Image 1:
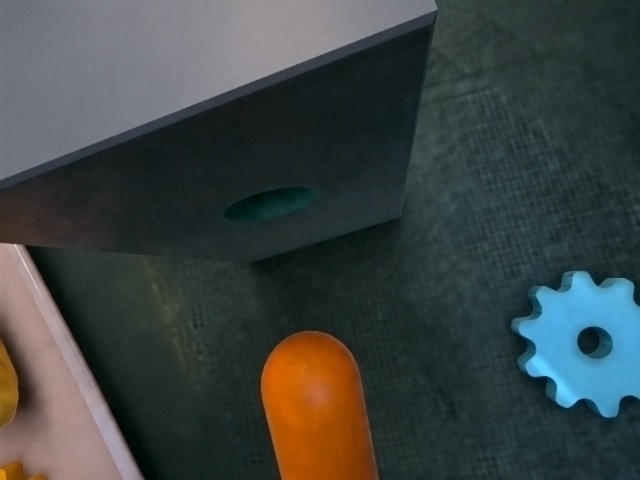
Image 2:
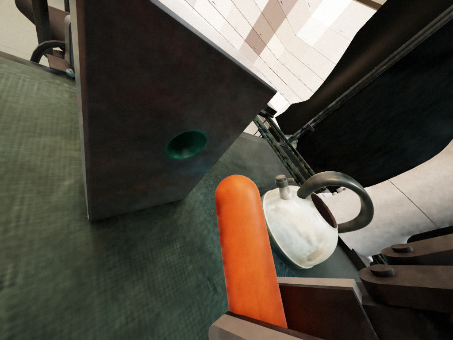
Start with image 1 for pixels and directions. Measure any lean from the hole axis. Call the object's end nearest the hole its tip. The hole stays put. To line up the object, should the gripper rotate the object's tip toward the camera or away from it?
Rotate the tip 20° away from the camera.
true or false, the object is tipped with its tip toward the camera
true
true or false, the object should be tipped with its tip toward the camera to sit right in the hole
false
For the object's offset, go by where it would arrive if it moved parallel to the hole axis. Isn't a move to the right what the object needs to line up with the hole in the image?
Yes
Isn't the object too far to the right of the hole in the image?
No
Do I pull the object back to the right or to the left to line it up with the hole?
right
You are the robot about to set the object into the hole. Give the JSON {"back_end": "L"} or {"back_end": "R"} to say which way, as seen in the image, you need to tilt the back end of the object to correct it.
{"back_end": "R"}
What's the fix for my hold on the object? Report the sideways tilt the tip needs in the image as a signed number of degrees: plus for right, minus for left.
-3°
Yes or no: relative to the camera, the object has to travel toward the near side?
No
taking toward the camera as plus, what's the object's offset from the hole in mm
+15.5 mm
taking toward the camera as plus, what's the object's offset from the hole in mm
+15.5 mm
